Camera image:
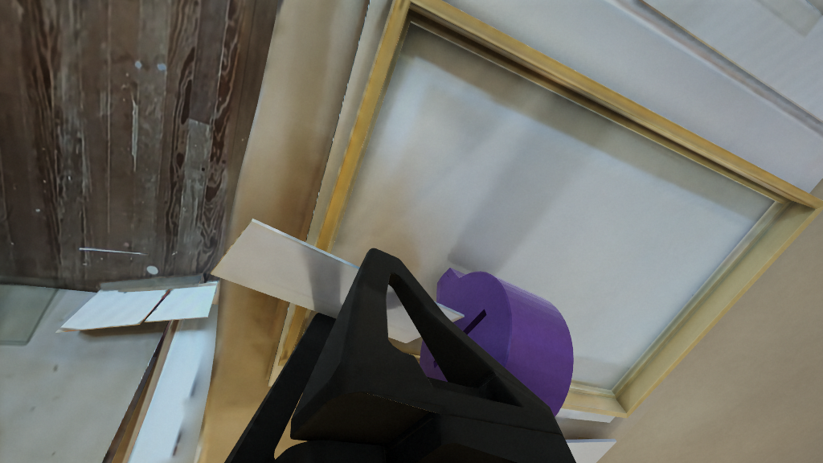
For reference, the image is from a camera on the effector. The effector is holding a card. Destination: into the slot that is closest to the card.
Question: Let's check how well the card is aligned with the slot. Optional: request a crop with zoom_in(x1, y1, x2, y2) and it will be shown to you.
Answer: zoom_in(200, 53, 610, 463)
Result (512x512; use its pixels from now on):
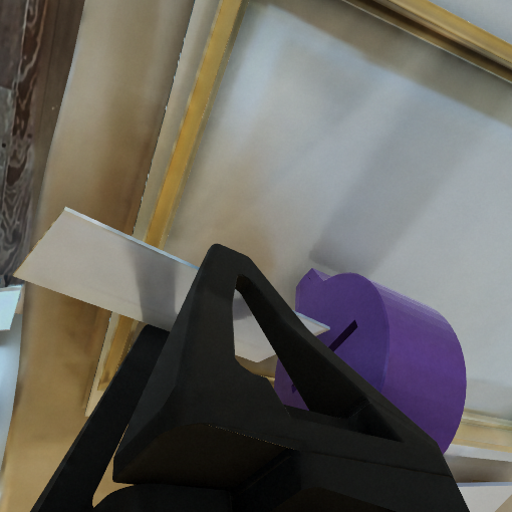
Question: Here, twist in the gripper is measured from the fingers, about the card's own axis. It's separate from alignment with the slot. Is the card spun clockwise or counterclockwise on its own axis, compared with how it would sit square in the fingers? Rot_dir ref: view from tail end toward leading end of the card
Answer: Clockwise
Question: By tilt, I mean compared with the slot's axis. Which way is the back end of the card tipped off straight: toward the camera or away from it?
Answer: The back end is tipped toward the camera.
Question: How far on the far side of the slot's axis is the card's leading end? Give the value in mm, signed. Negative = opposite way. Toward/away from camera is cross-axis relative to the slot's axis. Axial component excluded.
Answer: +0.7
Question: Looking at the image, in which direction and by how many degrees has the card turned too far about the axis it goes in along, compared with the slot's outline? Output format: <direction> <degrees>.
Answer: clockwise 17
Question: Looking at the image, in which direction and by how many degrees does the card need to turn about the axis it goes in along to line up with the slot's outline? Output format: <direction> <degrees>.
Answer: counterclockwise 17
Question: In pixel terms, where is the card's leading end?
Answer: x=291, y=346
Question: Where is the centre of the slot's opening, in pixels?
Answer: x=322, y=358
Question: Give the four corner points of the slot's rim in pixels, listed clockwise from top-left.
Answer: x=355, y=319, x=358, y=327, x=292, y=394, x=291, y=385
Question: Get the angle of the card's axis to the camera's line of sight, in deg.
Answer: 51
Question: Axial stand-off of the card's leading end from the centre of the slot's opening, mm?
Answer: 14.4 mm
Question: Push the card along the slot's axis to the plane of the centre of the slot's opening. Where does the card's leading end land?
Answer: x=321, y=356
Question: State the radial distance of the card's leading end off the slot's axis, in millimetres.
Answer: 0.8
